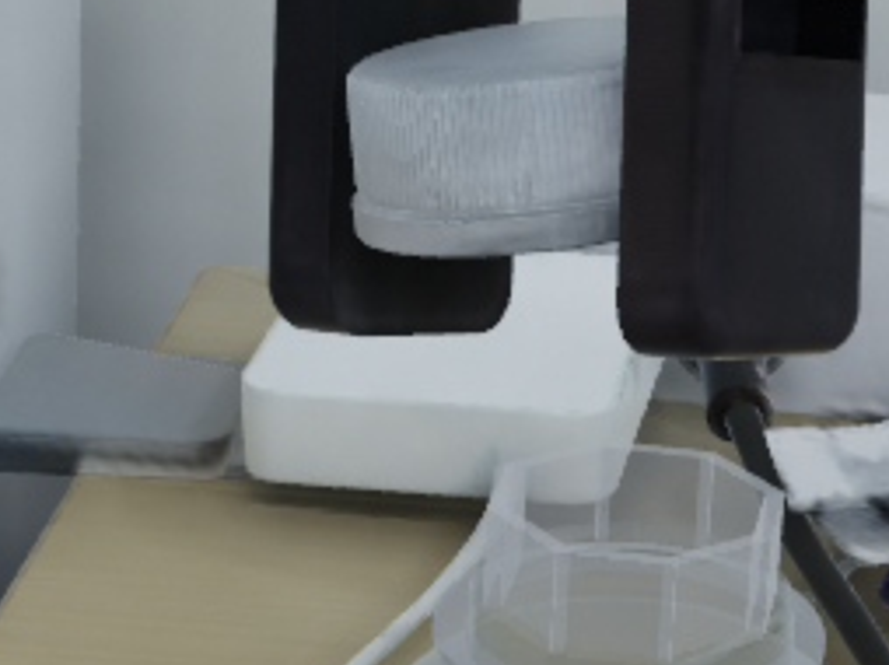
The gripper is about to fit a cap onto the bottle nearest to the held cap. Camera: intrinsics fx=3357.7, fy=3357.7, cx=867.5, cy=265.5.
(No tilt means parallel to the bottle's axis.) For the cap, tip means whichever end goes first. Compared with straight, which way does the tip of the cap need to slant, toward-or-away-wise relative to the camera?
Away from the camera
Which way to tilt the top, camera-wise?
Toward the camera.
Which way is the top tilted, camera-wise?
Away from the camera.
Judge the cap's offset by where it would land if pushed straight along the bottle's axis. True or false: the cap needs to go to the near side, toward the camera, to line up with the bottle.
False
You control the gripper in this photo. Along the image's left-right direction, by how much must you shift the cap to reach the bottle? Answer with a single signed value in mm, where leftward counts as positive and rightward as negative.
-7.5 mm
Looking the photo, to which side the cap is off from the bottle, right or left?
Left
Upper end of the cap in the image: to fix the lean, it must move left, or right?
right
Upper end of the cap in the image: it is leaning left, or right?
left
